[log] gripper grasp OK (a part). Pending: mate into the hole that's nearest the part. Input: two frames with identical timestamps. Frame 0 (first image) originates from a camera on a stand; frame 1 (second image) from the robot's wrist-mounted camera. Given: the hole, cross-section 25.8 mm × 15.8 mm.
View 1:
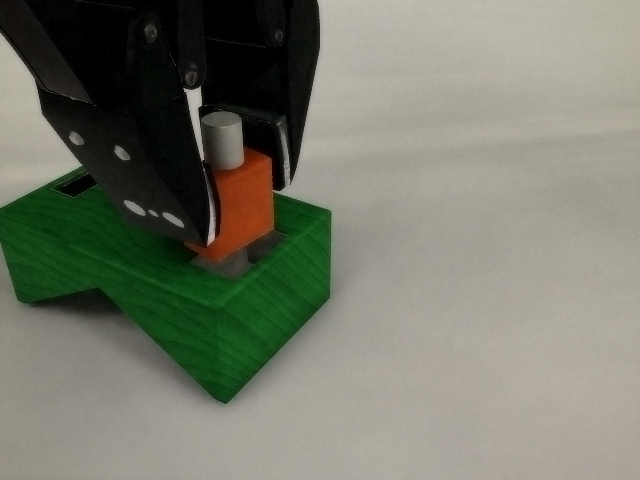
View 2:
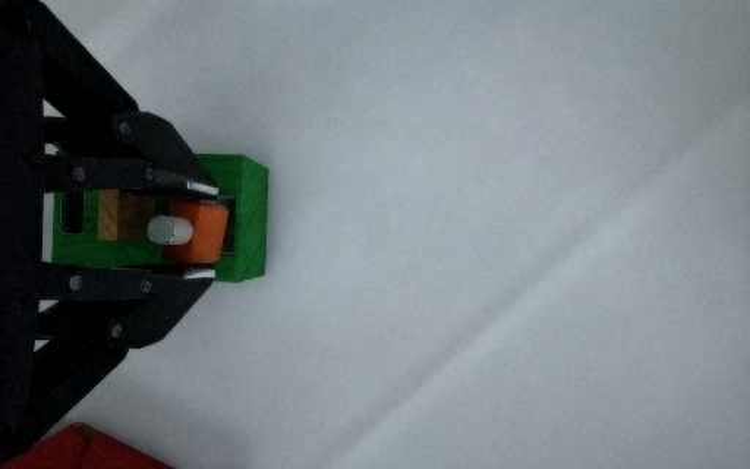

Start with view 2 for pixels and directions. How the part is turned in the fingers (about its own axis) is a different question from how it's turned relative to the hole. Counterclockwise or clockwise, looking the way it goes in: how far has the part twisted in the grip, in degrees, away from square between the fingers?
clockwise, 10 degrees
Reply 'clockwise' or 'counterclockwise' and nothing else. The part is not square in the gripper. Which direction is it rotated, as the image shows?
clockwise
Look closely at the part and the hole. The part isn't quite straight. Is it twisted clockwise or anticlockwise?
clockwise
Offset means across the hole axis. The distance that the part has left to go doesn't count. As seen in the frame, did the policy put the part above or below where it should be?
Below
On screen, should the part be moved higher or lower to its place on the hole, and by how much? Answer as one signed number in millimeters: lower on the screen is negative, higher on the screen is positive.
+4 mm
